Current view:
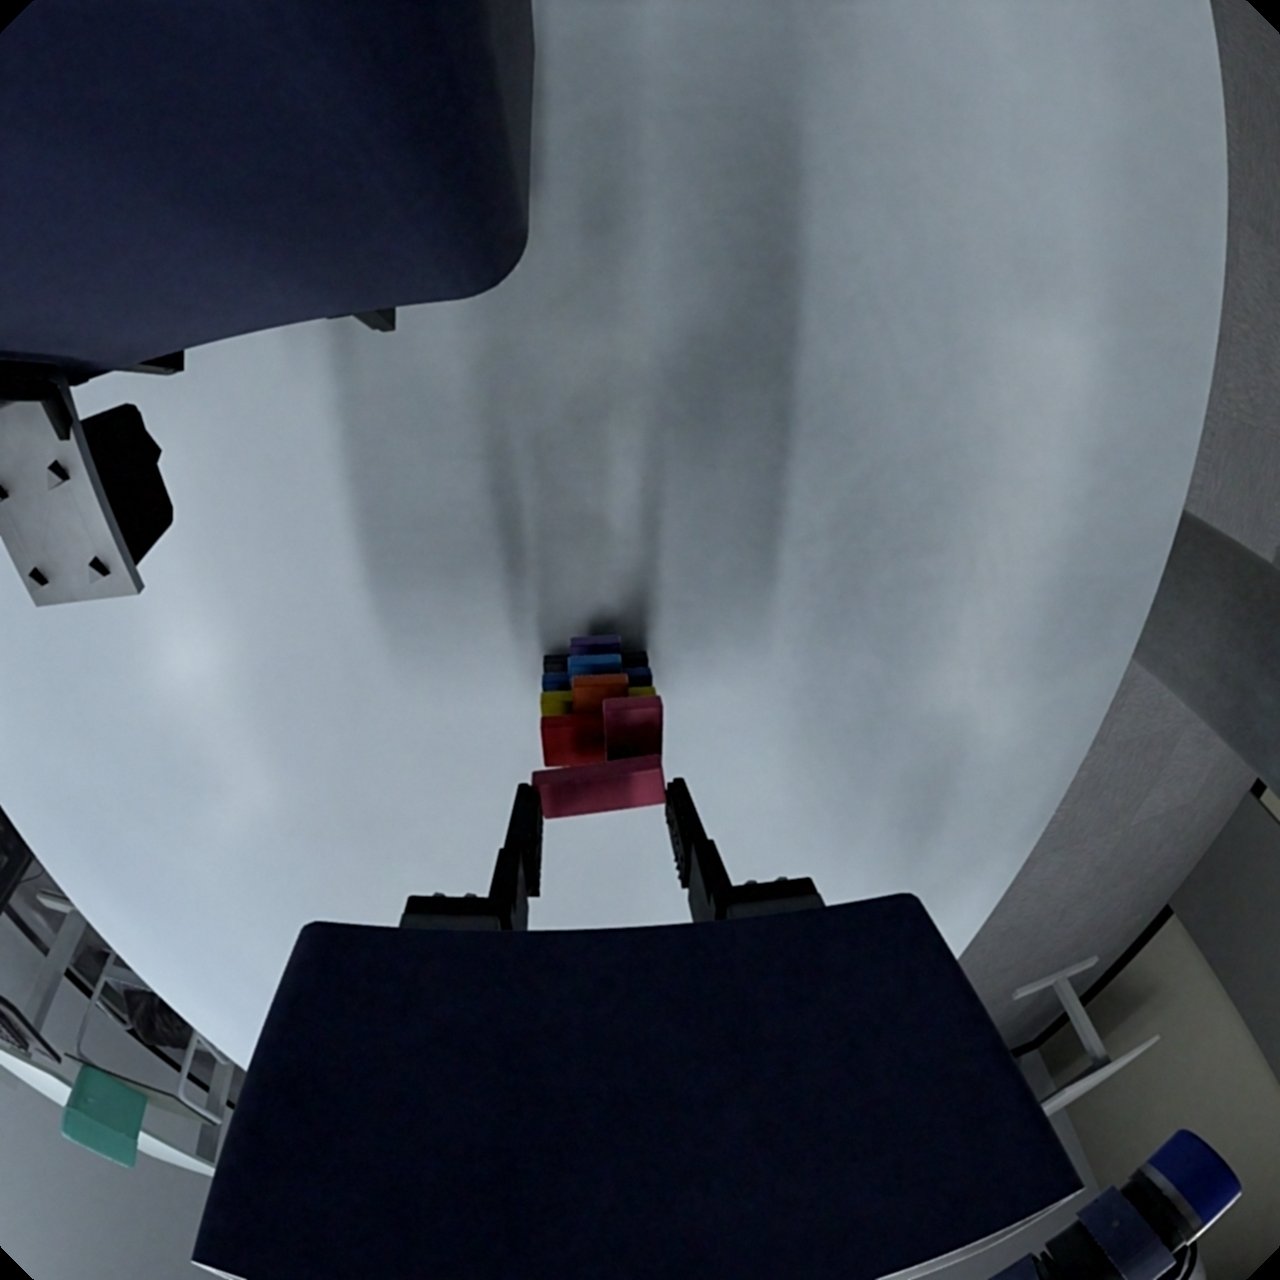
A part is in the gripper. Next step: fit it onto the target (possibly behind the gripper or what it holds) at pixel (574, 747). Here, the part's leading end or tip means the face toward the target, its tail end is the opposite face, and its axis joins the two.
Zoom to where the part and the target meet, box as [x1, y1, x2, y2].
[510, 640, 740, 870]
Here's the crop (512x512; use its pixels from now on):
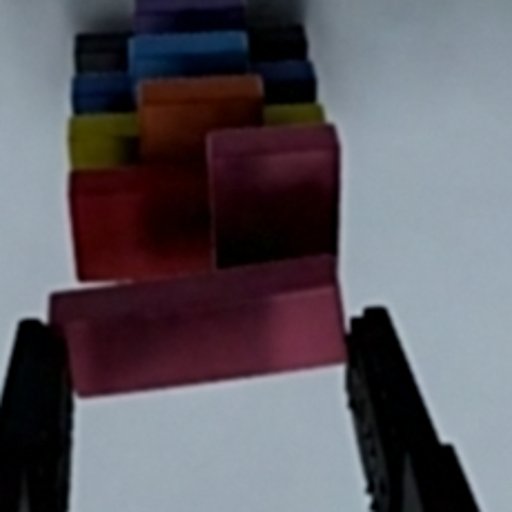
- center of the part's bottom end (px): [200, 312]
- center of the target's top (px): [142, 238]
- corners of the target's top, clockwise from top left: [65, 192], [213, 186], [215, 280], [75, 287]
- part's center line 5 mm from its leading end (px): [201, 337]
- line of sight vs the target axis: 41°
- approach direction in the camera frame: [-0.11, -0.51, 0.85]
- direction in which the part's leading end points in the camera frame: [-0.09, -0.60, 0.79]
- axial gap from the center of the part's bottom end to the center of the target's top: 15.1 mm
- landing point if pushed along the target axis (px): [194, 247]
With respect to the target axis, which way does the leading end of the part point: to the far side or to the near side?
near side
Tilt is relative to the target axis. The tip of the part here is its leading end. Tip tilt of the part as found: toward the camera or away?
As found, the tip is tilted 6° toward the camera.
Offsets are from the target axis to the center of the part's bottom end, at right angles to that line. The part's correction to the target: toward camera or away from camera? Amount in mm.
Toward camera, 2.5 mm.
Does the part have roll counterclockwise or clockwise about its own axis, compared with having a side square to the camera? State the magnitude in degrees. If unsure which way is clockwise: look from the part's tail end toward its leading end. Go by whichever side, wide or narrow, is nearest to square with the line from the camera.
7° counterclockwise
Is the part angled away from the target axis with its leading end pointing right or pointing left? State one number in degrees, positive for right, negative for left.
1
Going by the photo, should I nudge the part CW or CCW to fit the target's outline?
Nudge it 9° CW.
